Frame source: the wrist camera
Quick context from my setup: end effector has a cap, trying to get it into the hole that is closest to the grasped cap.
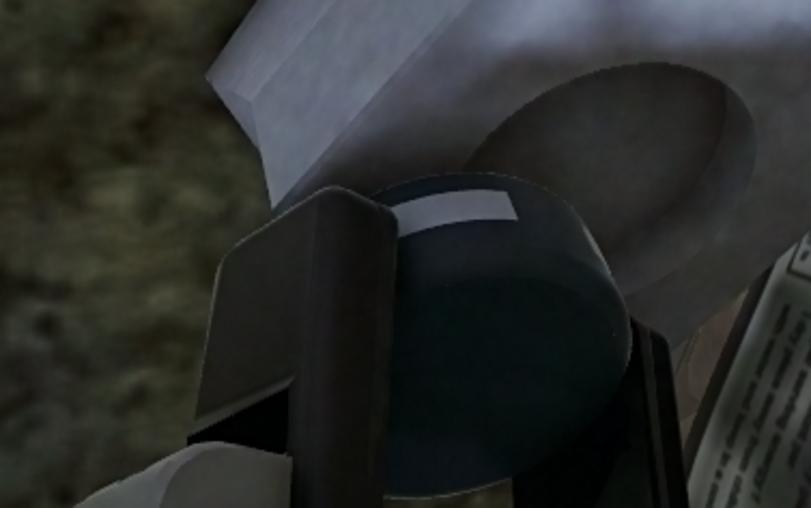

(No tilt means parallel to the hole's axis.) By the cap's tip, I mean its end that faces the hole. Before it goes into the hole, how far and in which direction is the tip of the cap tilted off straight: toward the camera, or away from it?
4° away from the camera
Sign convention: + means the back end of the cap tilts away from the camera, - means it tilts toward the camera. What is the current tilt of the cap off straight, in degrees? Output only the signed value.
-4
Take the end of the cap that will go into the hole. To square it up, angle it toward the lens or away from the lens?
Toward the lens
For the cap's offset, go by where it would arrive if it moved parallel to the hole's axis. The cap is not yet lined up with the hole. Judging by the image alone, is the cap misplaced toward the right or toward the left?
Toward the left
